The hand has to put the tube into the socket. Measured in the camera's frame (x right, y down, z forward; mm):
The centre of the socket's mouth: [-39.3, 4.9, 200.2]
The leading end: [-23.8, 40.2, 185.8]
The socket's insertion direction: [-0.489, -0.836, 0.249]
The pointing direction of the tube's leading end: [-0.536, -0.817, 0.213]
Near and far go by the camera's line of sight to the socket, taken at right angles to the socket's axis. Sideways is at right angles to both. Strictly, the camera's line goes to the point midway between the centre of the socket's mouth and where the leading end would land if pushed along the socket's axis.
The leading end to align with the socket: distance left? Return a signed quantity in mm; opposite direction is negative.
-5.3
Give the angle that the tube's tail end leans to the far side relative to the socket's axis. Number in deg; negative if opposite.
1
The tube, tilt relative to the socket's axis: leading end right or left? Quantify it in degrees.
left, 3°
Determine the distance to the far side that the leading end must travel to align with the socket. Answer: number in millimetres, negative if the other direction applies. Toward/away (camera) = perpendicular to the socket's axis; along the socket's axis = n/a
3.4
